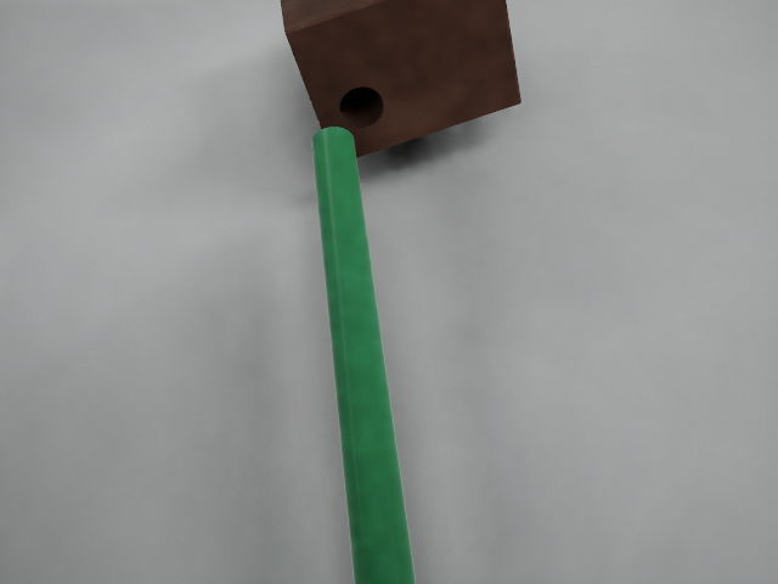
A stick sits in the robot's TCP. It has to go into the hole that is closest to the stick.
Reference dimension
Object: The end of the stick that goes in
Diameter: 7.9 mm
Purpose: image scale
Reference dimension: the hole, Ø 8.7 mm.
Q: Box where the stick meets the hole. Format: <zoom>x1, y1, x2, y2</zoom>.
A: <zoom>220, 20, 450, 250</zoom>
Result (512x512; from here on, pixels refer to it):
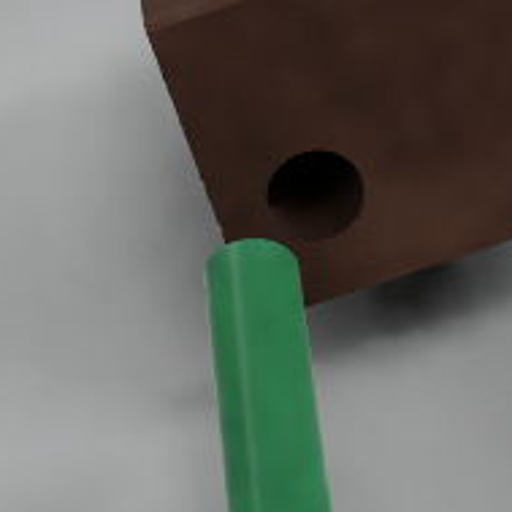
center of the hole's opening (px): (315, 196)
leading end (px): (251, 273)
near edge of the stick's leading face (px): (240, 239)
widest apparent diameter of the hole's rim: 99 px
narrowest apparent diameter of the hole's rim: 89 px
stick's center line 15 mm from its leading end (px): (269, 416)
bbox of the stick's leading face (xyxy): [203, 238, 298, 305]
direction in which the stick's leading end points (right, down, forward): [-0.13, -0.85, 0.51]
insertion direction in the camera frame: [-0.16, -0.64, 0.75]
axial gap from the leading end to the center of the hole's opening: 12.3 mm
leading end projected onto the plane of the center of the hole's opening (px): (237, 207)
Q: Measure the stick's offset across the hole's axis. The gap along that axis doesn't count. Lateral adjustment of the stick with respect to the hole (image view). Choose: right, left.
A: Right
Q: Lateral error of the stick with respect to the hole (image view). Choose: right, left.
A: Left
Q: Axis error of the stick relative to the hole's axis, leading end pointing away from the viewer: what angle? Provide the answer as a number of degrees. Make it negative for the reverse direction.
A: -18
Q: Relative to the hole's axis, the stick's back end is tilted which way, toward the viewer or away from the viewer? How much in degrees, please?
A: away, 18 degrees
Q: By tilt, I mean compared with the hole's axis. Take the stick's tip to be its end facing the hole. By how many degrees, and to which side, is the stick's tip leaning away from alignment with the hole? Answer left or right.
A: 5 degrees, right
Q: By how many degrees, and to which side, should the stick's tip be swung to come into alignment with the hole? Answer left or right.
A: 5 degrees, left
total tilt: 18 degrees
